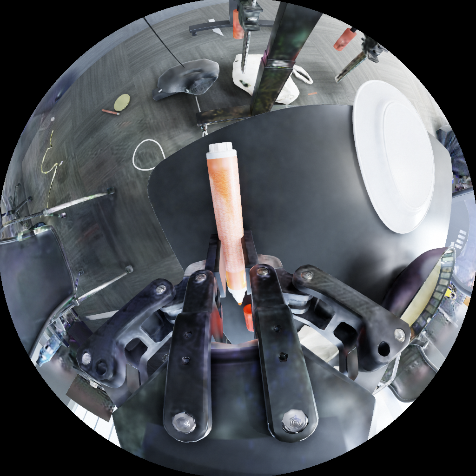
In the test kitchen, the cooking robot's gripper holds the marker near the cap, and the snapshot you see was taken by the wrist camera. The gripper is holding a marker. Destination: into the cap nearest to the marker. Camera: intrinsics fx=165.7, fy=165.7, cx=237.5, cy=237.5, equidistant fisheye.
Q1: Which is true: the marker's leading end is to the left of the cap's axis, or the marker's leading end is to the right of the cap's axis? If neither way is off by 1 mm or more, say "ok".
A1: left

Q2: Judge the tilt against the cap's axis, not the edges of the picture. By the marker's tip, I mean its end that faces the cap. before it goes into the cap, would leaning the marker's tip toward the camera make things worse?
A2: no

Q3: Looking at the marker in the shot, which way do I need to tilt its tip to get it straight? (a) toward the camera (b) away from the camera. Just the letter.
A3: a

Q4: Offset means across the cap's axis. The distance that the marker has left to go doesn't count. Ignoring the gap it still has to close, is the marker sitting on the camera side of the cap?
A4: No

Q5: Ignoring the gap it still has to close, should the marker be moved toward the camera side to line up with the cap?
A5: Yes

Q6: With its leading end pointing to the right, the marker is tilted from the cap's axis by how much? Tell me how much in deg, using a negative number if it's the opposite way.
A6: 0
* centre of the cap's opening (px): (251, 308)
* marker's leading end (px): (240, 304)
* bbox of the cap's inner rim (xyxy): [244, 304, 257, 312]
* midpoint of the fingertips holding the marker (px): (232, 243)
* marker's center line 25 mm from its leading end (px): (237, 287)
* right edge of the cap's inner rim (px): (257, 308)
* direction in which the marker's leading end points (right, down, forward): [0.09, 0.85, 0.53]
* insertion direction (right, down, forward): [0.10, 0.95, 0.31]
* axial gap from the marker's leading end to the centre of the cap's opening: 3.9 mm
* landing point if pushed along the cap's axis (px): (240, 308)
